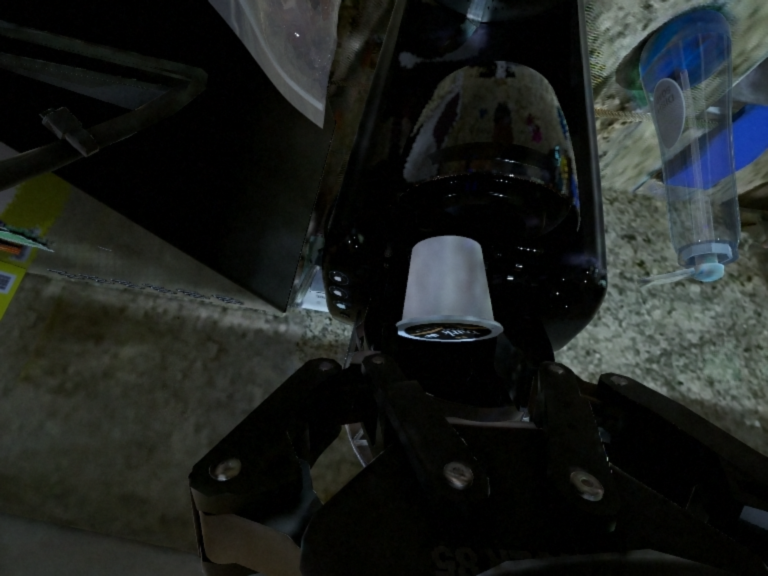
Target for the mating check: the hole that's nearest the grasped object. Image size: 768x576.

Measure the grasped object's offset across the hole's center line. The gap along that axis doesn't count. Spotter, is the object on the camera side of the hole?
No

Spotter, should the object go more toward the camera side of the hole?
Yes

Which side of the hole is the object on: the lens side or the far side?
the far side

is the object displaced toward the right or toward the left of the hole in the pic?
toward the left

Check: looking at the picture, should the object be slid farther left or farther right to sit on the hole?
Farther right

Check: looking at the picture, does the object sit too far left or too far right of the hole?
Too far left

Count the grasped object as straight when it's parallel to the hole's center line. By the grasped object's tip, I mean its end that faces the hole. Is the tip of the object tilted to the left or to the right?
The tip is tilted to the left.
